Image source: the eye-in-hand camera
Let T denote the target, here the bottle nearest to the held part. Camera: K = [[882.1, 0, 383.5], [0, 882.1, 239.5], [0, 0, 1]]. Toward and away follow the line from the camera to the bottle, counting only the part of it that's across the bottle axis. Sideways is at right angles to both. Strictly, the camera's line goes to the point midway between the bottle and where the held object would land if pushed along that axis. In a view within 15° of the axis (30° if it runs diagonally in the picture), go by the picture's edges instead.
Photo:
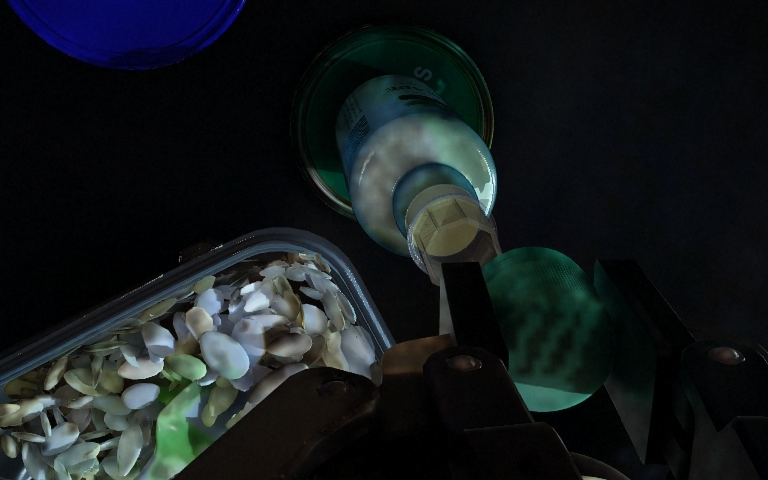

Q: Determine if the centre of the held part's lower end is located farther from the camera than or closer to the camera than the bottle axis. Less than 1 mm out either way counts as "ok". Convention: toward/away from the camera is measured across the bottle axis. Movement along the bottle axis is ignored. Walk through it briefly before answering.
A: Leading end at (528, 303), bottle at (463, 256)
Gap along the axis ≈ 47.4 mm
Pushed straight on, it lands at (479, 230)
Its miss has a component of 14.2 px closer to the camera
Scale that way ≈ 3.68 px/mm
Offset = 14.2 / 3.68 = 3.9 mm
Answer: closer
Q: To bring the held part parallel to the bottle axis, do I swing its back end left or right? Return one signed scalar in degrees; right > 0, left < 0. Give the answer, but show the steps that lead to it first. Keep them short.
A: Leading end at (528, 303)
20 mm back along its center line: (548, 351)
If it were straight, that would be at (557, 347)
The difference has a component of 10.0 px left
At about 5.62 px/mm, that's 10.0 / 5.62 = 1.8 mm
Its back end leans asin(1.8 / 20) = 5° that way, so its leading end points right
Answer: 5
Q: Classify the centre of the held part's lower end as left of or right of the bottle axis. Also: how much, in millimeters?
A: right, 6.9 mm
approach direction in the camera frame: [-0.11, -0.32, 0.94]
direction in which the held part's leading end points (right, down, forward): [-0.03, -0.36, 0.93]
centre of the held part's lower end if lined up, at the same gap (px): (507, 336)
